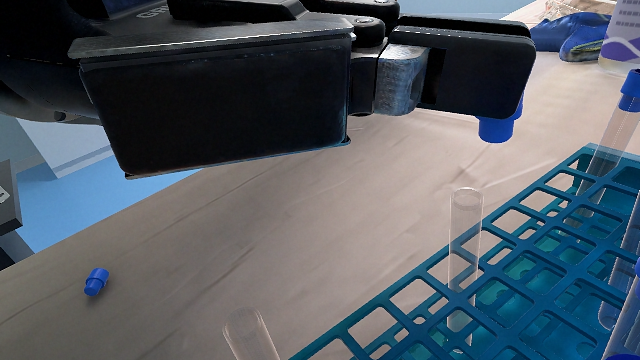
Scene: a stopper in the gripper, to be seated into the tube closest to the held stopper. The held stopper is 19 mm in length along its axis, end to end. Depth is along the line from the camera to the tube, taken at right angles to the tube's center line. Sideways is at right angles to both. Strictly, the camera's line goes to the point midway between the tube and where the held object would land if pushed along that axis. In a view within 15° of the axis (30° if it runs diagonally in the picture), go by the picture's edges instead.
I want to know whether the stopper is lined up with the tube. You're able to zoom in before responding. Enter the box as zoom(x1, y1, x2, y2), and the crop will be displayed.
zoom(400, 80, 560, 240)
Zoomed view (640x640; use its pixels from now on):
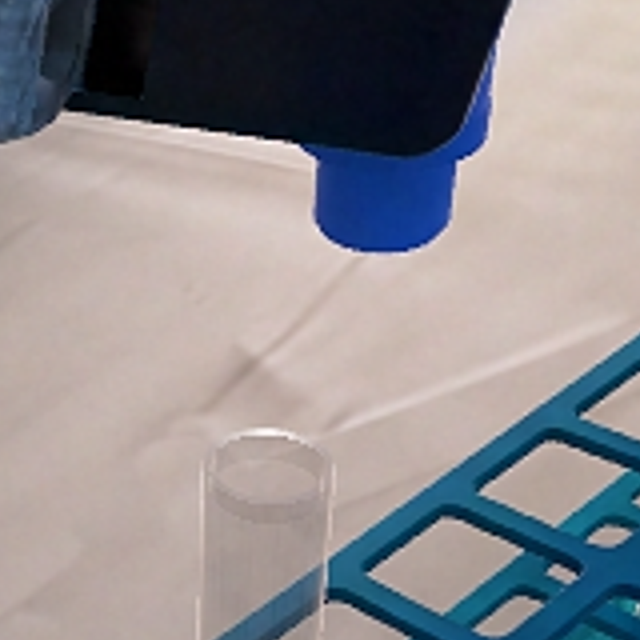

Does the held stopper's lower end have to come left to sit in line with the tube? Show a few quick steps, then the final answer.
Bottom at x=379, y=226, tube at x=267, y=466
Gap along the axis ≈ 26.8 mm
Pushed straight in, it lands at x=356, y=487
Its miss has a component of 89.8 px right
Scale that way ≈ 11.77 px/mm
Offset = 89.8 / 11.77 = 7.6 mm
Answer: yes

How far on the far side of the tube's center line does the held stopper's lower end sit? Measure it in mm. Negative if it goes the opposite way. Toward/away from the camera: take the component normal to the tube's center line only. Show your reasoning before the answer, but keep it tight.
Bottom at x=379, y=226, tube at x=267, y=466
Gap along the axis ≈ 26.8 mm
Pushed straight in, it lands at x=356, y=487
Its miss has a component of 14.3 px to the near side
Scale that way ≈ 6.54 px/mm
Offset = 14.3 / 6.54 = 2.2 mm
Answer: -2.2

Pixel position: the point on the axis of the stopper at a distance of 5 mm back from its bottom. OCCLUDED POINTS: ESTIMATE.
x=384, y=171

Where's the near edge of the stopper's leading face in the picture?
x=379, y=257

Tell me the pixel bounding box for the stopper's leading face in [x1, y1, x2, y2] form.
[312, 197, 449, 257]

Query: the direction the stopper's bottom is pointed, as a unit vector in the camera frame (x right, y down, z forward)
[0.18, 0.82, 0.55]

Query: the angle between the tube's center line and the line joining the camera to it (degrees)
53°

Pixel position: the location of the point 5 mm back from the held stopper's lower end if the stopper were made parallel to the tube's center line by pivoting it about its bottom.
x=384, y=170
